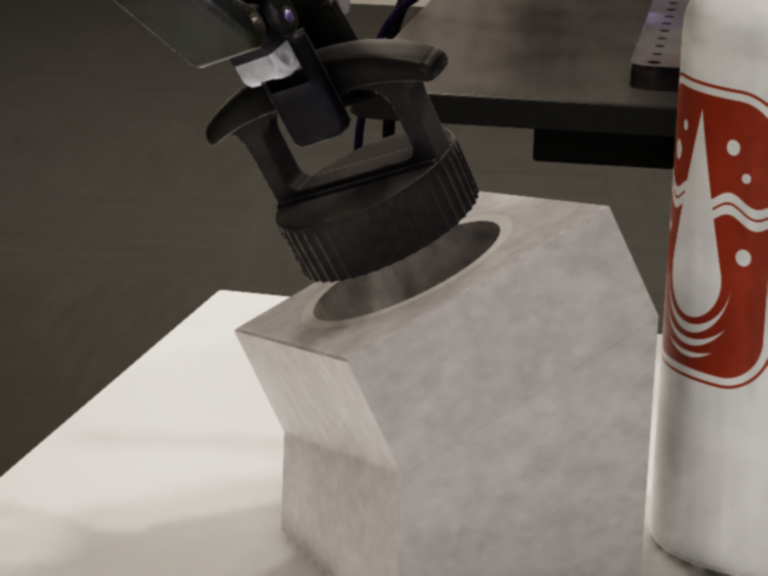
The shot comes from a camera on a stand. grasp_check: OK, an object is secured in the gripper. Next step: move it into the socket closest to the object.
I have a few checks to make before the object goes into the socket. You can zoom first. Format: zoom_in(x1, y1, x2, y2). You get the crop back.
zoom_in(310, 90, 620, 400)
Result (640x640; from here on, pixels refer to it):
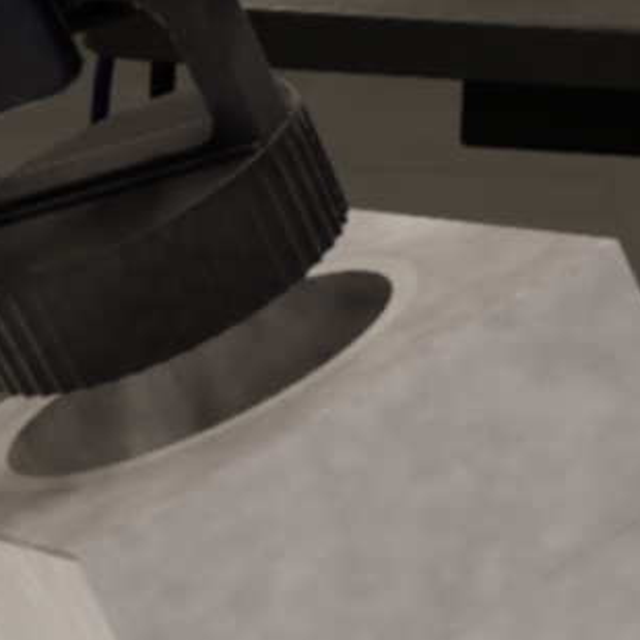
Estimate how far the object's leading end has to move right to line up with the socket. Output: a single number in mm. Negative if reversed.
-1.1
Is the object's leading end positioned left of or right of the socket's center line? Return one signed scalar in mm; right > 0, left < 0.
1.1
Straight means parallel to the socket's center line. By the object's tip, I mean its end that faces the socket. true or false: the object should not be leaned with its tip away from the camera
true
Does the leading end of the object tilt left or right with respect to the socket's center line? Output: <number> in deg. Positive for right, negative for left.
1
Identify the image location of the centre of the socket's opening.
[198, 372]
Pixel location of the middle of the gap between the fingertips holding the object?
[64, 55]
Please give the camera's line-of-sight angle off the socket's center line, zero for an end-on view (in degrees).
75 deg
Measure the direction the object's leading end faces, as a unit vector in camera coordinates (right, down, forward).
[0.43, 0.84, 0.33]
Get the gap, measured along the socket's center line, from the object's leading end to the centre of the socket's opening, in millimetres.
15.3 mm
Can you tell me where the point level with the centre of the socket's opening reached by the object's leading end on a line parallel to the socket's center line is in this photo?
[204, 370]
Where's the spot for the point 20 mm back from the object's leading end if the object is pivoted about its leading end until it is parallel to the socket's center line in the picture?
[117, 186]
